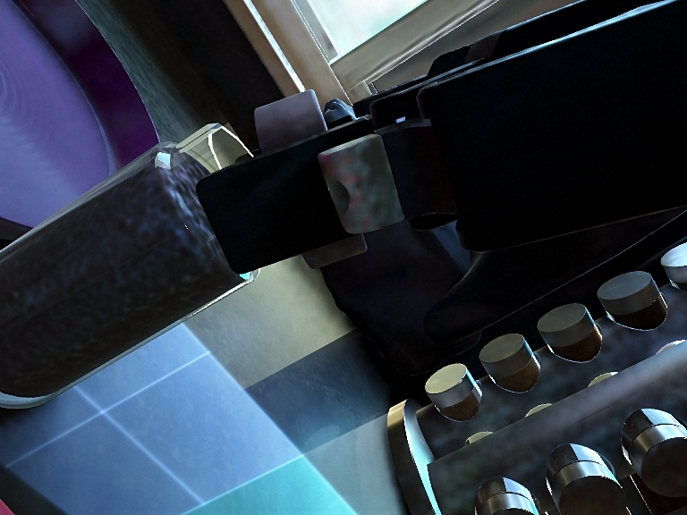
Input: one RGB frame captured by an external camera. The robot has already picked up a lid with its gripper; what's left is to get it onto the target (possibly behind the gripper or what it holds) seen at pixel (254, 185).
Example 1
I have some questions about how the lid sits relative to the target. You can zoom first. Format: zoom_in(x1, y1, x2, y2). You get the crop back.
zoom_in(110, 70, 400, 360)
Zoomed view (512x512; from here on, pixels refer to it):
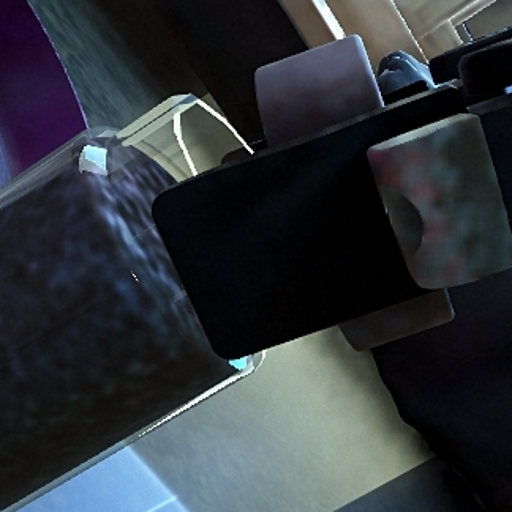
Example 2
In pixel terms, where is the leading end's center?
[311, 213]
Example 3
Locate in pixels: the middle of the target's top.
[254, 204]
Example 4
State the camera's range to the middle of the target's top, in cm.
12.9 cm
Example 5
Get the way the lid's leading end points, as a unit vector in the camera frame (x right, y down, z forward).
[-0.95, 0.32, 0.05]
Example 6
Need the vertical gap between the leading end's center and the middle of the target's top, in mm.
6.3 mm
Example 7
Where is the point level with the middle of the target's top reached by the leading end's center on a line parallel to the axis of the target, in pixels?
[275, 235]
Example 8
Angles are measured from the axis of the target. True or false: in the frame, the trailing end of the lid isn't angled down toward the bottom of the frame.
False
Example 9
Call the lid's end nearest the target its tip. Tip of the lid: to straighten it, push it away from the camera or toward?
Away
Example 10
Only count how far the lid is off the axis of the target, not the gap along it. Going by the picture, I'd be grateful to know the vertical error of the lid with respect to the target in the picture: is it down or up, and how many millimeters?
Down, 5.4 mm
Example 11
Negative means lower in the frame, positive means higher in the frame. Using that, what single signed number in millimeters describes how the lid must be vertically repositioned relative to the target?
+5.4 mm
